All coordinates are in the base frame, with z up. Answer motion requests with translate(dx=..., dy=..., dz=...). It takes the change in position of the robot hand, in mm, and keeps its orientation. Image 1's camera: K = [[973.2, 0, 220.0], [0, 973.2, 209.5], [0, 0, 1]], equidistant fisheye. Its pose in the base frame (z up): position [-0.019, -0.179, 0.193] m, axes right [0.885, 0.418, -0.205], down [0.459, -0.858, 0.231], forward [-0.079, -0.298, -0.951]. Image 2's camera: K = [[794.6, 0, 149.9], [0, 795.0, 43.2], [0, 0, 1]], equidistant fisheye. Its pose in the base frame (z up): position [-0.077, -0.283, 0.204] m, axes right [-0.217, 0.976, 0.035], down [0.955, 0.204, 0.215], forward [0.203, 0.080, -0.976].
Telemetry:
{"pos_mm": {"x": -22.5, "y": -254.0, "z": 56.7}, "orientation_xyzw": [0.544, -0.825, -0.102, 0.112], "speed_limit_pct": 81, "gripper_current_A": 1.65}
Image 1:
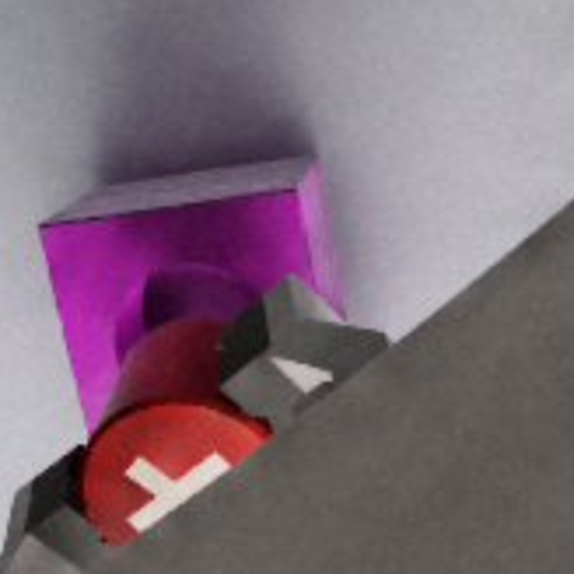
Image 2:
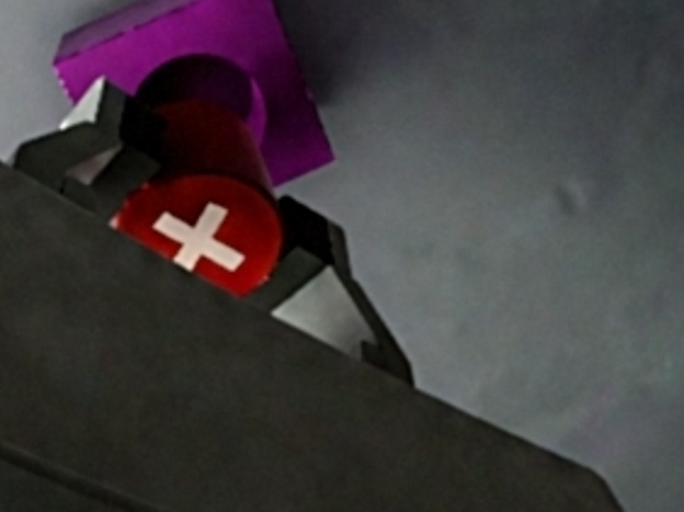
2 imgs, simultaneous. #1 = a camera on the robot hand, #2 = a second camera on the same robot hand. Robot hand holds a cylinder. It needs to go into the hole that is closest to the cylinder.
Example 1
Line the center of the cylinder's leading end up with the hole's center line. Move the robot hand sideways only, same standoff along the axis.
translate(dx=-6.0, dy=1.8, dz=0.0)
